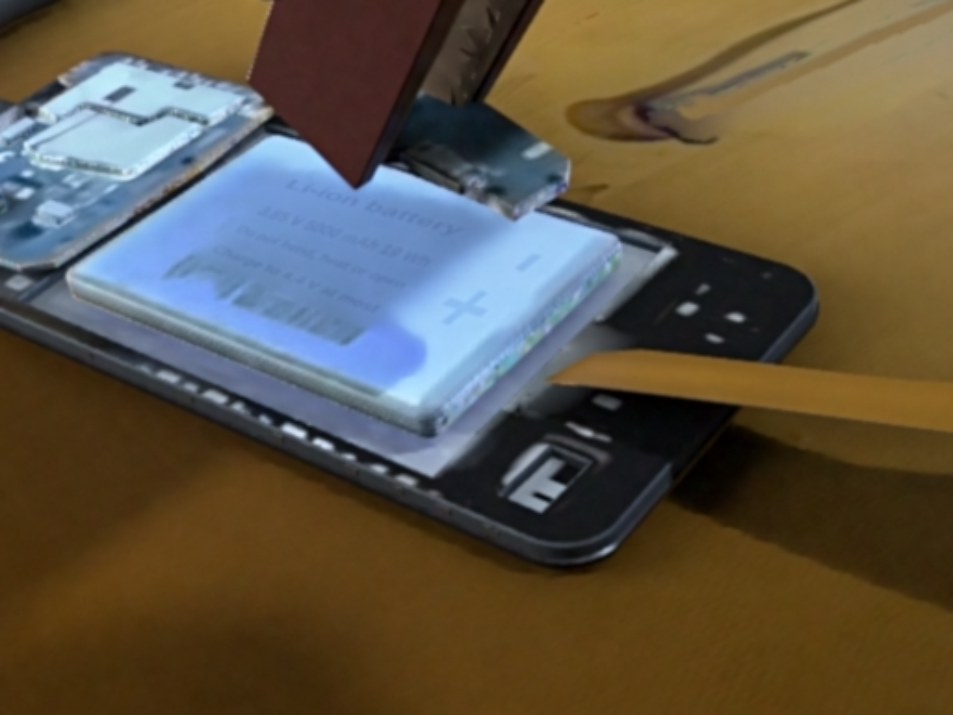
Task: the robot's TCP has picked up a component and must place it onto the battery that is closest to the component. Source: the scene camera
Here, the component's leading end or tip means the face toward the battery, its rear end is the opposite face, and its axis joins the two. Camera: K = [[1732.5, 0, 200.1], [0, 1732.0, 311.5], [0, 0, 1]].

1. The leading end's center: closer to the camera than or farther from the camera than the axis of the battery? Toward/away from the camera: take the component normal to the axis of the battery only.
closer
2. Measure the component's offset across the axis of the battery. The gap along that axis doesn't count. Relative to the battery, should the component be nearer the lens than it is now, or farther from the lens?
Farther
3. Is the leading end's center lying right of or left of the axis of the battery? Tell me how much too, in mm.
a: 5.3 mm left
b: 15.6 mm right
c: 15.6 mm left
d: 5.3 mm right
b
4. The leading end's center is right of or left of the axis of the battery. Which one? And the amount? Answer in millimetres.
right, 15.6 mm
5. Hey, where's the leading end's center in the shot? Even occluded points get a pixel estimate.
(425, 140)
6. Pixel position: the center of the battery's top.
(334, 254)
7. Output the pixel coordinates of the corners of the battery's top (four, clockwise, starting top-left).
(57, 272), (259, 126), (626, 235), (433, 421)
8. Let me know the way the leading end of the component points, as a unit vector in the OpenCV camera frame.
[0.12, 0.80, 0.58]
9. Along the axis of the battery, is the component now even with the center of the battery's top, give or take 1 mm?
no
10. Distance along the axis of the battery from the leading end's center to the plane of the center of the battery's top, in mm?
29.4 mm
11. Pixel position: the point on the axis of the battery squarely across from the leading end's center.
(316, 97)
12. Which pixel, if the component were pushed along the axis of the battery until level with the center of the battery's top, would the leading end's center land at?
(438, 303)
